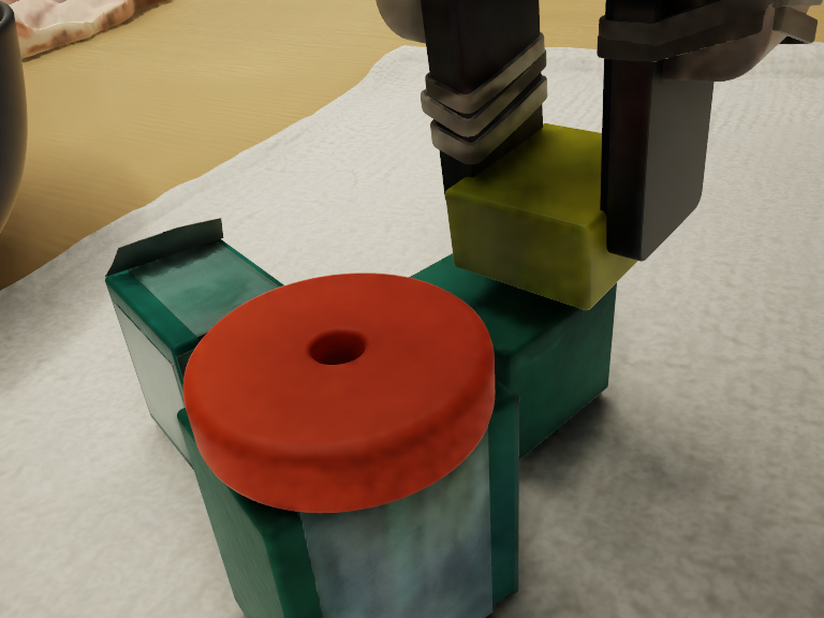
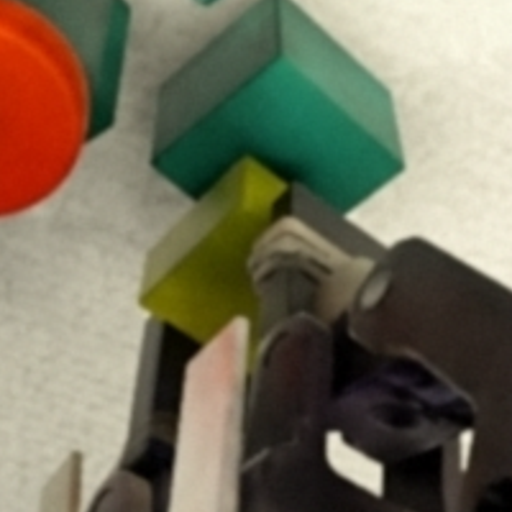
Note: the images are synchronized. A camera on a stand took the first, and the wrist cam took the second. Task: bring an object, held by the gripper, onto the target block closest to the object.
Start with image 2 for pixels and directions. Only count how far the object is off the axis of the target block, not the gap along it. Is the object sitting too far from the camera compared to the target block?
Yes
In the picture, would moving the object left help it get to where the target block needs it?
No
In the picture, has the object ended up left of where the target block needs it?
Yes
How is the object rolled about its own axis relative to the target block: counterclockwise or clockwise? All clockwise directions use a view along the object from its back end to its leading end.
counterclockwise
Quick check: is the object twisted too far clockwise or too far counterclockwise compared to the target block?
counterclockwise
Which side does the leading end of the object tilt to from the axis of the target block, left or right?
right
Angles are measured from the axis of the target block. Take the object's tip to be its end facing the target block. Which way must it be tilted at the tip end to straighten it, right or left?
left
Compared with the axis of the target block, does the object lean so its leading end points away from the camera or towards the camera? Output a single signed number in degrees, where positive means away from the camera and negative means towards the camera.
4.1
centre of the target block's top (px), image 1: [498, 284]
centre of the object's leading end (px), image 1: [565, 246]
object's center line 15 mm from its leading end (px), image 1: [562, 167]
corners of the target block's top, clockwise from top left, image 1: [377, 291], [491, 229], [620, 277], [507, 357]
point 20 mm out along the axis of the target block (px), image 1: [497, 183]
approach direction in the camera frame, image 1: [0.07, 0.84, 0.54]
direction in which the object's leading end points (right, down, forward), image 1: [0.14, 0.80, 0.58]
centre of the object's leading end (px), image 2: [262, 254]
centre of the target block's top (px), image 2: [278, 168]
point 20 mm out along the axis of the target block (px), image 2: [282, 242]
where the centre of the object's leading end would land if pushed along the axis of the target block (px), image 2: [261, 222]
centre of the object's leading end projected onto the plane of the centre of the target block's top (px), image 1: [563, 289]
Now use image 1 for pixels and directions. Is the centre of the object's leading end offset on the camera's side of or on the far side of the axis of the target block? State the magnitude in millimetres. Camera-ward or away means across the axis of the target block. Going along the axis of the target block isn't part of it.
camera's side, 1.4 mm
